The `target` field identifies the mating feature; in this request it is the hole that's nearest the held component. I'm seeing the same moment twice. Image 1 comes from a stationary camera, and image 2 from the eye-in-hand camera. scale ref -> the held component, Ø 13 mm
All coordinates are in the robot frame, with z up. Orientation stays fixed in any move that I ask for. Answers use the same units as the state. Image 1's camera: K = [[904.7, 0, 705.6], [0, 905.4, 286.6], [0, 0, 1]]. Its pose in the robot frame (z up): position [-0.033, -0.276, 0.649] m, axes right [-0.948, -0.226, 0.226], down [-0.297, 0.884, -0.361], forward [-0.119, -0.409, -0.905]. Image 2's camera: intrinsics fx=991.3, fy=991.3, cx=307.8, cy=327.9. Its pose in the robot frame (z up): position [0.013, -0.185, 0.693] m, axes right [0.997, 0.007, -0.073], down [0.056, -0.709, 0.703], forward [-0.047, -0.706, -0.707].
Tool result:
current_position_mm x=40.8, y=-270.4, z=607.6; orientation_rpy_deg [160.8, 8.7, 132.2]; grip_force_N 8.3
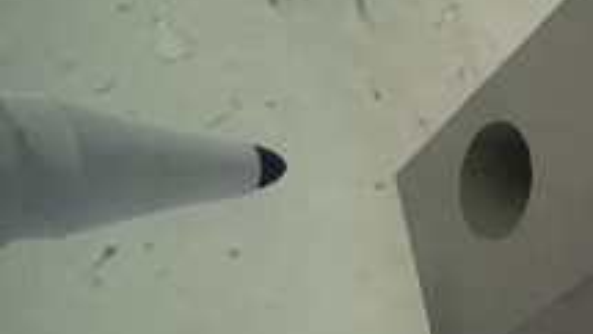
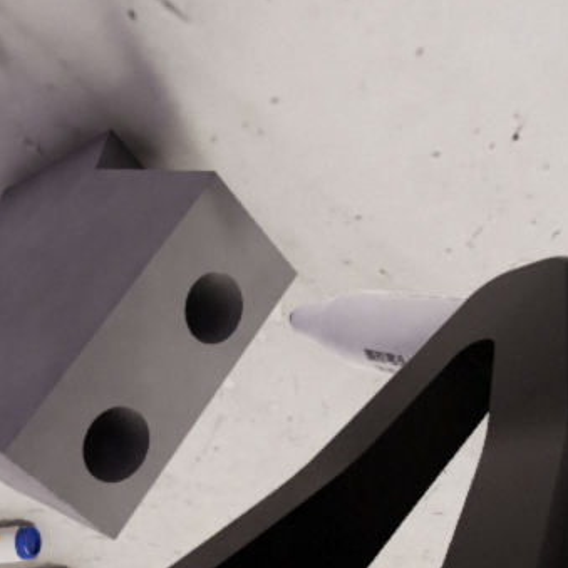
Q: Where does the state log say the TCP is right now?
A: x=40.8, y=-270.4, z=607.6
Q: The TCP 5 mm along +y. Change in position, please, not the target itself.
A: x=0.0, y=5.0, z=0.0
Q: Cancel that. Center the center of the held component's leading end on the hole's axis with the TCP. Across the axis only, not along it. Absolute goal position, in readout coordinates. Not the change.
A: x=42.4, y=-272.3, z=607.0
